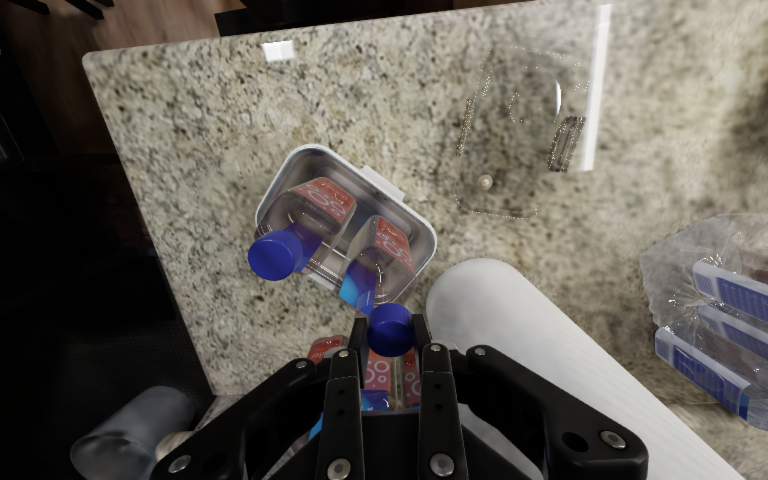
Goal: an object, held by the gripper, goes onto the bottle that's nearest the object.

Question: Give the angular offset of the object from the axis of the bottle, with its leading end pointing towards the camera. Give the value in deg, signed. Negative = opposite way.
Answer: 4

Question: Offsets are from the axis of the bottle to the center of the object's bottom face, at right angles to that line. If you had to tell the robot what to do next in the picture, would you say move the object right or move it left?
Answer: I'd say move it left.

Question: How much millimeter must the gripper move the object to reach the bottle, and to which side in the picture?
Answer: 12.4 mm to the left

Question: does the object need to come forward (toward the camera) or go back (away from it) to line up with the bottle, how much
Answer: back, 3.9 mm

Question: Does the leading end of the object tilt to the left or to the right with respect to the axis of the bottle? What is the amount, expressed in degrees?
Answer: Left, 1 degree
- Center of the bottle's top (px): [372, 321]
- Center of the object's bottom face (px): [390, 322]
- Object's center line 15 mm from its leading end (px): [390, 338]
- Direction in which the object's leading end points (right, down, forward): [0.00, -0.38, 0.92]
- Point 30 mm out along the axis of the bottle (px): [369, 352]
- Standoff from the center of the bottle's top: 5.9 mm
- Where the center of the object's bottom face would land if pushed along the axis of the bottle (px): [390, 316]
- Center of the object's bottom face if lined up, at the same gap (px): [371, 326]
